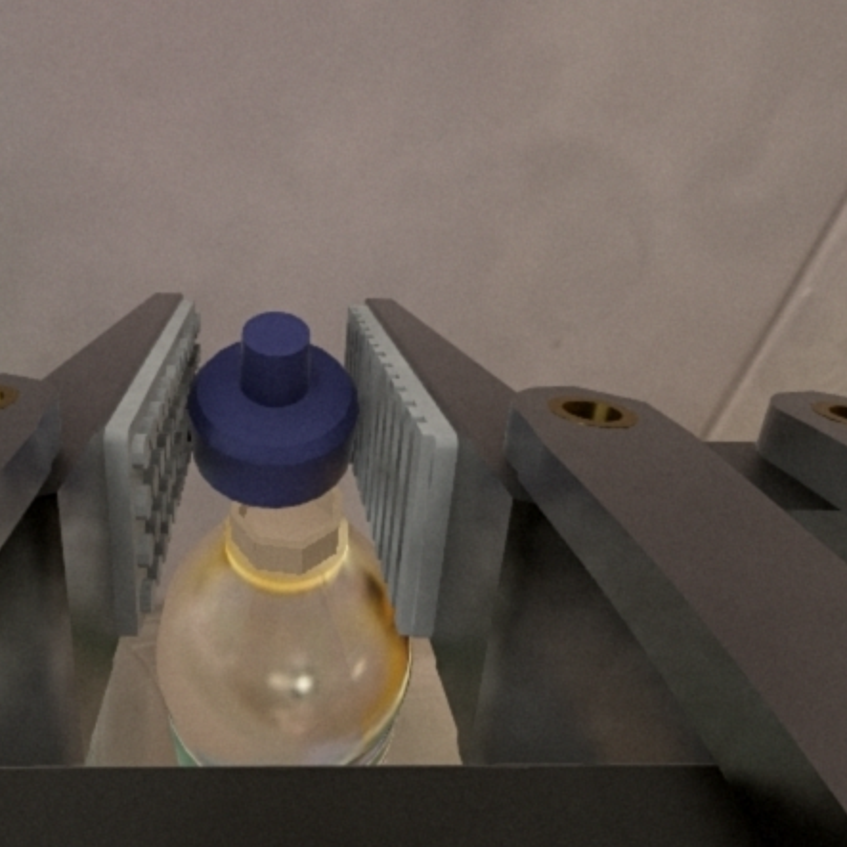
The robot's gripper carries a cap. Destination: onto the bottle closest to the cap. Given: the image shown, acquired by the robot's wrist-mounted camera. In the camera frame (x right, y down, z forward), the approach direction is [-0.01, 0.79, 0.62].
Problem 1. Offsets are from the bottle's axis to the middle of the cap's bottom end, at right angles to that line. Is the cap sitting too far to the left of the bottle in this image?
Yes
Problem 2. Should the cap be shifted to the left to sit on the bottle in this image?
No
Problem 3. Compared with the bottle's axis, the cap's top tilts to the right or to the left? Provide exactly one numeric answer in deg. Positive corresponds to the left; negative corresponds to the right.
-1
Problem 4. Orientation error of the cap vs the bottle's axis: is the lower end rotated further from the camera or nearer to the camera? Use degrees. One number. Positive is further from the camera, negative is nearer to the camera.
7
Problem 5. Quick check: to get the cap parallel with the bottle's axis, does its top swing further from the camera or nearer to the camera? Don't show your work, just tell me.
further
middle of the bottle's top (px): (287, 502)
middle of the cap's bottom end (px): (272, 440)
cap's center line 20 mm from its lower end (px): (275, 344)
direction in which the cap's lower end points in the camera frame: [-0.04, 0.70, 0.71]
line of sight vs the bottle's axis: 41 degrees
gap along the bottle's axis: 15 mm
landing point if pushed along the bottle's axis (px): (272, 504)
